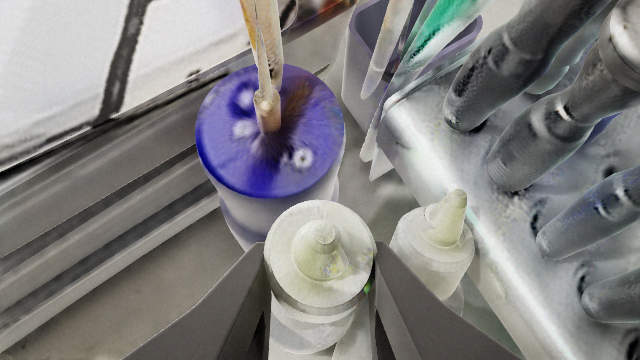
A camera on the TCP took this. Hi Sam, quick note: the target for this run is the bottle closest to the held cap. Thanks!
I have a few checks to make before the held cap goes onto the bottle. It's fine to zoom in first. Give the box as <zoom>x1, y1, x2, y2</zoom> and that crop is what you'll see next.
<zoom>210, 180, 380, 350</zoom>
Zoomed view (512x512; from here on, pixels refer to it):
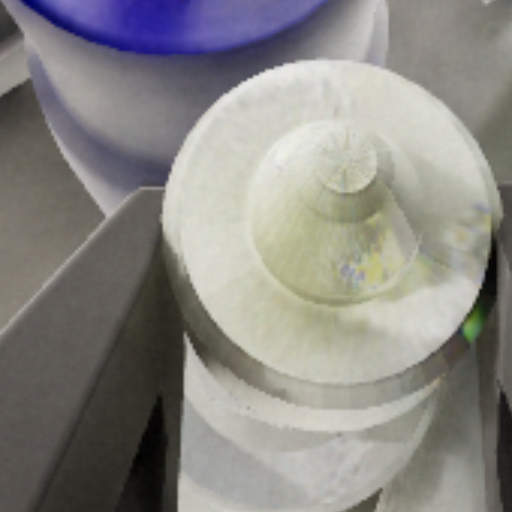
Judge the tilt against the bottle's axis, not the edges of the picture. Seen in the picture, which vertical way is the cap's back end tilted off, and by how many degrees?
Up, 3°
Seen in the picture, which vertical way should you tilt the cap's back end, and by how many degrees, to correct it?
Down, 3°
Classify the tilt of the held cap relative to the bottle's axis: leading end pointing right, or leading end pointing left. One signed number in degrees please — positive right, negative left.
-1
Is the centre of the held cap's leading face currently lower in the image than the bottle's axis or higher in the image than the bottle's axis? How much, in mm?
Higher, 0.5 mm
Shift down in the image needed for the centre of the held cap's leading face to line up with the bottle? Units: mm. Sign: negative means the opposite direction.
+0.5
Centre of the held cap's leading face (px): (324, 280)
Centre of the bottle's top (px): (276, 318)
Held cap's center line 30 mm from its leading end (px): (329, 189)
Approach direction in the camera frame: [0.00, 0.29, 0.96]
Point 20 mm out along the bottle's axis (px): (267, 293)
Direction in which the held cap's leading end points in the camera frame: [-0.01, 0.34, 0.94]
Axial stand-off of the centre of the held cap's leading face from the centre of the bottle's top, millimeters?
Can't tell exactly from nearly end-on: about 19 to 34 mm. A look from the side would help.
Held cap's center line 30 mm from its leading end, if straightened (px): (322, 217)
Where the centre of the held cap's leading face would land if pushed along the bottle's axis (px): (324, 313)
